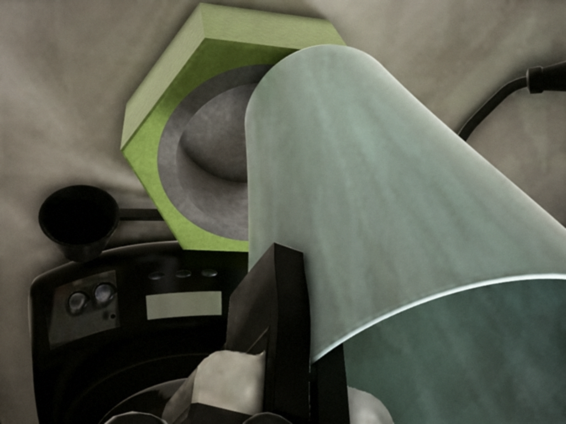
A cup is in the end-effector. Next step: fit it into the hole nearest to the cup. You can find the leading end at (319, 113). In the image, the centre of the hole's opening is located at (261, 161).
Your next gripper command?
Tilt the cup's back end 5° nearer to the camera, pivoting on its leading end. Move the cup 28.0 mm to the left and 15.2 mm further from the camera. Then push it straight in.
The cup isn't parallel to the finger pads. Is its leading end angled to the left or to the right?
Left
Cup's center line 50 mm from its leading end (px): (355, 193)
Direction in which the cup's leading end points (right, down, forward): [-0.18, -0.64, 0.75]
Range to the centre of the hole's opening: 23.6 cm
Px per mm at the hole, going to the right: 2.4
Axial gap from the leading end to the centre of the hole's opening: 5.3 mm
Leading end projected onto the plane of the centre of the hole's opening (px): (316, 106)
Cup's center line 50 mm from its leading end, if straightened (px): (352, 184)
